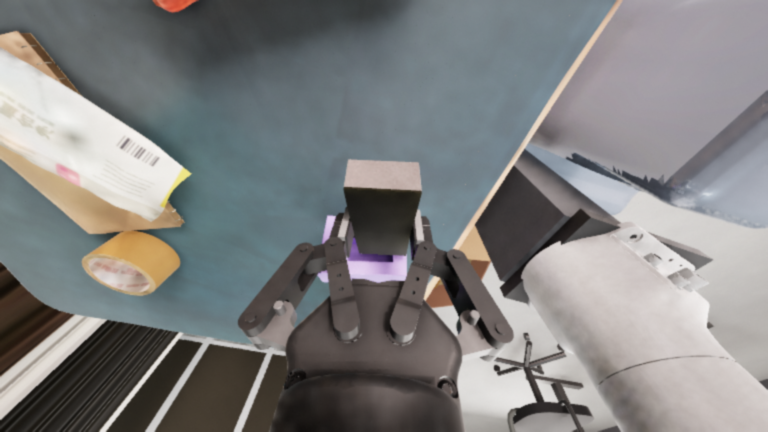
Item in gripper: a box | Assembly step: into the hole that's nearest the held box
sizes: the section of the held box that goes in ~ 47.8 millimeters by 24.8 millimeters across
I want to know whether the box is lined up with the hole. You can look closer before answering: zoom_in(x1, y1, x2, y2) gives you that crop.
zoom_in(300, 150, 450, 300)
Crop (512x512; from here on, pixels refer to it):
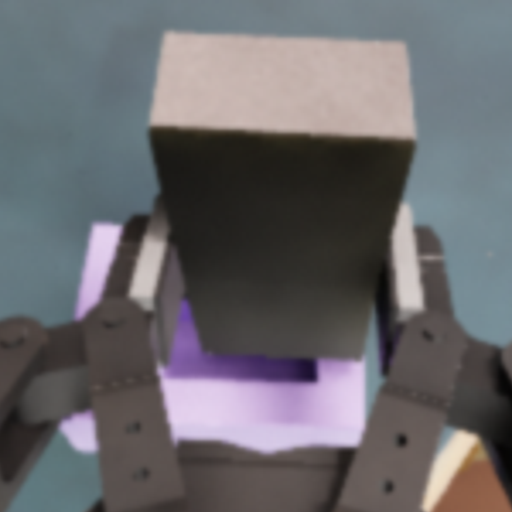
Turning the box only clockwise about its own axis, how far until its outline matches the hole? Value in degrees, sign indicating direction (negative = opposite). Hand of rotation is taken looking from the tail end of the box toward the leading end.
-1
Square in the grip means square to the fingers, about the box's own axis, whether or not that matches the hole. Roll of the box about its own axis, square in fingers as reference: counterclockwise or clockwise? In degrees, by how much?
Clockwise, 1°
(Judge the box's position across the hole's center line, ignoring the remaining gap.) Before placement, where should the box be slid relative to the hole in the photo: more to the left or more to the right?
It should be slid more to the left.
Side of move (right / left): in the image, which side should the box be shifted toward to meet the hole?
Left
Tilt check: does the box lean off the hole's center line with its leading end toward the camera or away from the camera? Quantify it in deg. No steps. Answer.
Away, 4°
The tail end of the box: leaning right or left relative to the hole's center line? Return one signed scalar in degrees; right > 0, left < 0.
0
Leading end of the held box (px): (284, 319)
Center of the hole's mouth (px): (237, 339)
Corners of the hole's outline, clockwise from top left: (162, 298), (319, 302), (317, 383), (152, 378)
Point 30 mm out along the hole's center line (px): (231, 294)
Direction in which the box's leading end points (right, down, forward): [0.00, 0.49, 0.87]
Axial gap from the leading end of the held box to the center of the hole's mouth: 8.2 mm
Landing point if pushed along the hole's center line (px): (284, 330)
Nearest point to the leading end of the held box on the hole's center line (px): (236, 328)
